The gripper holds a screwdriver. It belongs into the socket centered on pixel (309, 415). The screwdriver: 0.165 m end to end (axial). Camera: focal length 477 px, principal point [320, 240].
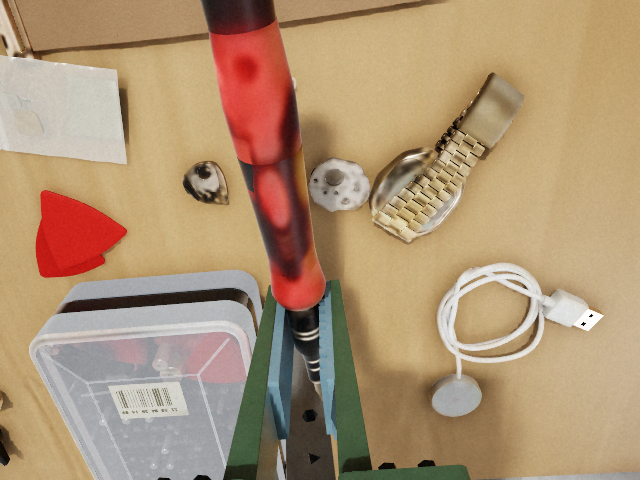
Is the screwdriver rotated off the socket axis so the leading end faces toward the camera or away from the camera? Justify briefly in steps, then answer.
Leading end at [323, 401]
50 mm back along its center line: [306, 324]
If it were straight, that would be at [304, 305]
The difference has a component of 17.0 px toward the camera
At about 1.76 px/mm, that's 17.0 / 1.76 = 9.7 mm
Its rear end leans asin(9.7 / 50) = 11° that way, so its leading end points away from the camera
So: Away
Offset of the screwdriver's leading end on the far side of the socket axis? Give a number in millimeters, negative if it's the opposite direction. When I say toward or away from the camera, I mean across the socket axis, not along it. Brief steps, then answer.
Leading end at [323, 401], socket at [309, 415]
Gap along the axis ≈ 2.6 mm
Pushed straight in, it lands at [324, 405]
Its miss has a component of 6.0 px away from the camera
Scale that way ≈ 1.93 px/mm
Offset = 6.0 / 1.93 = 3.1 mm
So: 3.1
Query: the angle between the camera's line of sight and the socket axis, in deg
41
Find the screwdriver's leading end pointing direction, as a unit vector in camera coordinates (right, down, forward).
[0.12, 0.75, 0.65]
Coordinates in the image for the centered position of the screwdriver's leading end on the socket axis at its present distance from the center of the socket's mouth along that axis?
[308, 411]
